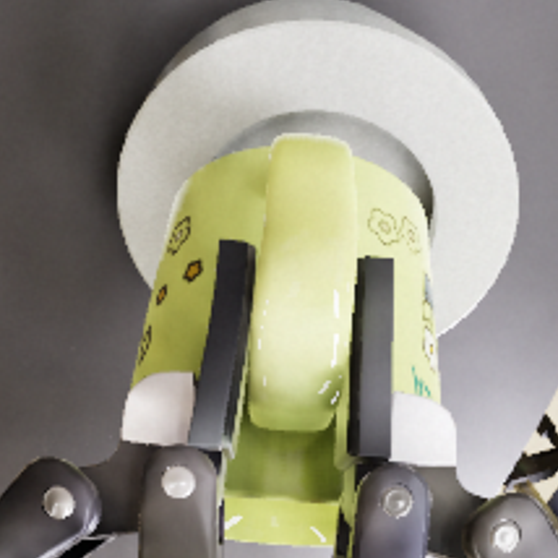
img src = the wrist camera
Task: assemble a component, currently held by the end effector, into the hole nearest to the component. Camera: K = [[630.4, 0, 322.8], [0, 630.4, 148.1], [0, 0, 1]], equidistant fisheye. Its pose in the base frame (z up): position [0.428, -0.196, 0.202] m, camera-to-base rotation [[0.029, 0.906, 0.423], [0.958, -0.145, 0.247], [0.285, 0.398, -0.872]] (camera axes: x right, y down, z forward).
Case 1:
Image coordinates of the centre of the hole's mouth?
(315, 224)
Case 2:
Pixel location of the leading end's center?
(298, 229)
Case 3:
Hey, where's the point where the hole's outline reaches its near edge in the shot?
(327, 110)
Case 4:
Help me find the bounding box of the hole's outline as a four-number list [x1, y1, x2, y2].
[195, 111, 437, 316]
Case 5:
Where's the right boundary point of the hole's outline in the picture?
(435, 234)
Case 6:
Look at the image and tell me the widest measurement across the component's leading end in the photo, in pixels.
252 px
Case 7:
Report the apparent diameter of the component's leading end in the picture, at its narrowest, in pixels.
148 px
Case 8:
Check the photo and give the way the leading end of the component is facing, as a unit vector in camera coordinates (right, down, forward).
[0.04, -0.74, 0.68]
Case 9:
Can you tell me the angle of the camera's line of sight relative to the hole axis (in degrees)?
32°
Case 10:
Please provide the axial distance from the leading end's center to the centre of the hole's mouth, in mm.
17.8 mm
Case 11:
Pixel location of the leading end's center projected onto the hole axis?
(313, 251)
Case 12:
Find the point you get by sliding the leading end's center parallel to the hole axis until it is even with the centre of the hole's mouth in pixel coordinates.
(301, 202)
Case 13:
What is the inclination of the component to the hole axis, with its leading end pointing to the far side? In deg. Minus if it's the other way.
-22
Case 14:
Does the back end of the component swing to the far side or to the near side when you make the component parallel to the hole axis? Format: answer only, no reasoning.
near side
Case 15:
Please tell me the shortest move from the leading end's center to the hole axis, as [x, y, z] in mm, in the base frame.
[8.9, 4.3, 1.4]
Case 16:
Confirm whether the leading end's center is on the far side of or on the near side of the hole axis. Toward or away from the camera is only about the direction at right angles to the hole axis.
near side
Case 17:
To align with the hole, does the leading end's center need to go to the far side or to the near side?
far side
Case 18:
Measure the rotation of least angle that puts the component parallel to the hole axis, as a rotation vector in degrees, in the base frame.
[-1, -21, -7]
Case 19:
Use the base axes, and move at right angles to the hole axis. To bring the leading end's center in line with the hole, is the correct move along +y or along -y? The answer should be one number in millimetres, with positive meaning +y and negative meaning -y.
4.3
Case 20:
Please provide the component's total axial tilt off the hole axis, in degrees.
22°
